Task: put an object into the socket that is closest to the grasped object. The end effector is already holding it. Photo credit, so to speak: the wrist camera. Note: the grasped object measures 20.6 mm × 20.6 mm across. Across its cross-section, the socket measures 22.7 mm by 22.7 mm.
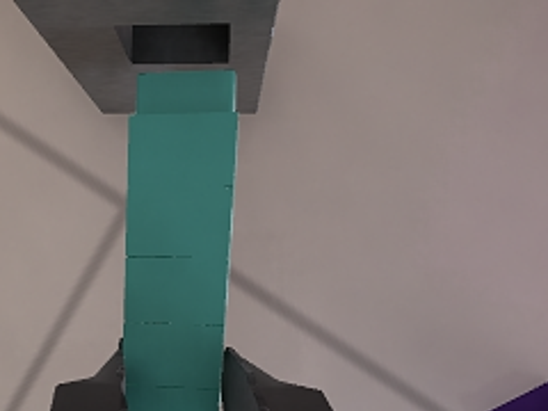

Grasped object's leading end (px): (189, 88)
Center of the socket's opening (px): (175, 46)
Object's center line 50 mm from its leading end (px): (177, 338)
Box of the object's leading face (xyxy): [136, 68, 236, 104]
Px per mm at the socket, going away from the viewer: 1.7
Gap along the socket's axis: 10 mm
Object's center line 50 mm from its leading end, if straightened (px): (174, 337)
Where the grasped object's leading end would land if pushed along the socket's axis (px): (192, 29)
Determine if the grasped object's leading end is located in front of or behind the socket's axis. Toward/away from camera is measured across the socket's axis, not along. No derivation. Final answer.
In front
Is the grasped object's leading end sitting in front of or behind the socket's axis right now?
In front
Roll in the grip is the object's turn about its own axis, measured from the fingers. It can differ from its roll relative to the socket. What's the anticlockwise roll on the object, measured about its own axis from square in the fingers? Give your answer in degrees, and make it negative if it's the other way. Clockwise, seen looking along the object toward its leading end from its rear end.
10
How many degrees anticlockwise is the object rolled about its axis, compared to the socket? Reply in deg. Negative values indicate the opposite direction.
1
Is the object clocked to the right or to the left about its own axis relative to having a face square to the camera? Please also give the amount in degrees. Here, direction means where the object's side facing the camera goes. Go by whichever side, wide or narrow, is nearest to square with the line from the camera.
Left, 6°
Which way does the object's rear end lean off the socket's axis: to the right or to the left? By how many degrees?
Right, 1°
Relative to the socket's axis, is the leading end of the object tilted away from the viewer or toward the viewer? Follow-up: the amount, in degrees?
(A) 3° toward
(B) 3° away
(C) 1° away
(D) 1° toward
B
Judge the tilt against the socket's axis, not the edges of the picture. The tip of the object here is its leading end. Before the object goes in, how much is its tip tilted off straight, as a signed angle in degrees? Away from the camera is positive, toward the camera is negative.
+3°
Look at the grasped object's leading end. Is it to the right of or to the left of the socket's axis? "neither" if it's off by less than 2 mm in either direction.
Right
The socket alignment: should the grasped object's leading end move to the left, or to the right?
Left
